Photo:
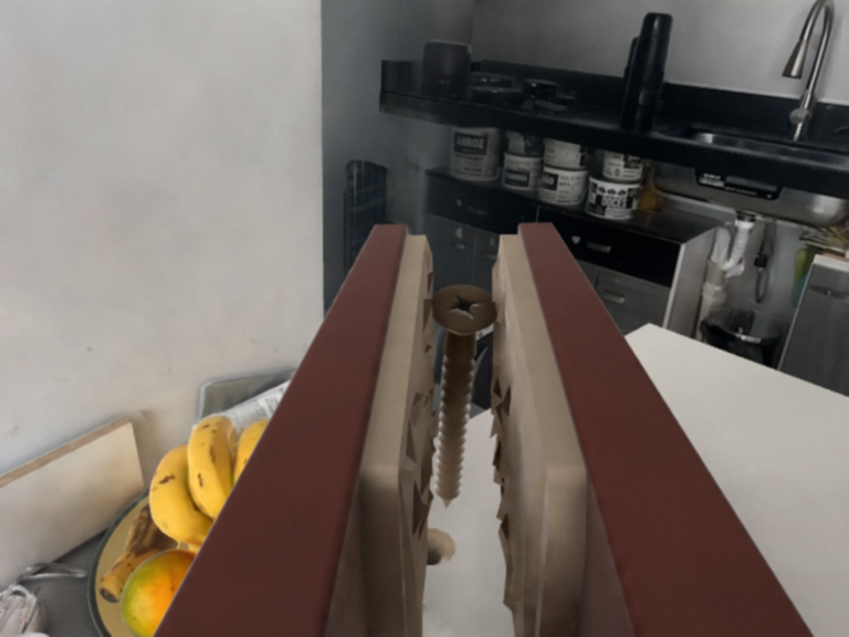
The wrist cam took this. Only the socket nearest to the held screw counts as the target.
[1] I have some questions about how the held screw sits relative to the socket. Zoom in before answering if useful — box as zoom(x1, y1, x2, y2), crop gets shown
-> zoom(240, 250, 600, 610)
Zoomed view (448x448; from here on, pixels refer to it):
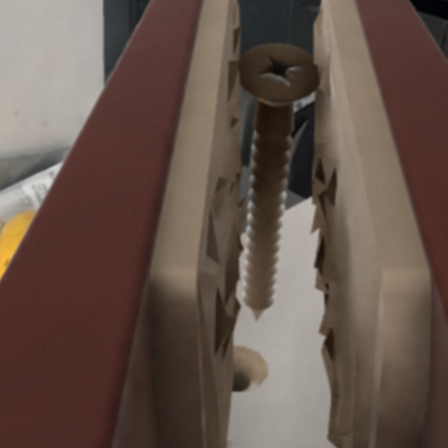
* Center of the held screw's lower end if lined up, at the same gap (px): (242, 300)
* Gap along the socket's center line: 10.3 mm
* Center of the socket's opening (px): (236, 368)
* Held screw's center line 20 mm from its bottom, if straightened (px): (270, 167)
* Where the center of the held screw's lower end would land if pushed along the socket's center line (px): (250, 390)
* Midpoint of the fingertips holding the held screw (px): (276, 96)
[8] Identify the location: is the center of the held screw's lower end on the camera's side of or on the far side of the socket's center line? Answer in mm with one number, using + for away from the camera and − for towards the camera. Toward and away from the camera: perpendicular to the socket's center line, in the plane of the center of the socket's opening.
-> -3.4
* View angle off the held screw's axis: 34°
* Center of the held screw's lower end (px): (256, 321)
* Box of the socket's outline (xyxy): [210, 349, 263, 388]
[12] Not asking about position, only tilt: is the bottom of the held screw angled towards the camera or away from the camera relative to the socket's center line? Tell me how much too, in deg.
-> 16° away
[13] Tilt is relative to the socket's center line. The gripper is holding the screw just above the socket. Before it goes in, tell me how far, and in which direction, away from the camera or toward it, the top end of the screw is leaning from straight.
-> 16 degrees, toward the camera
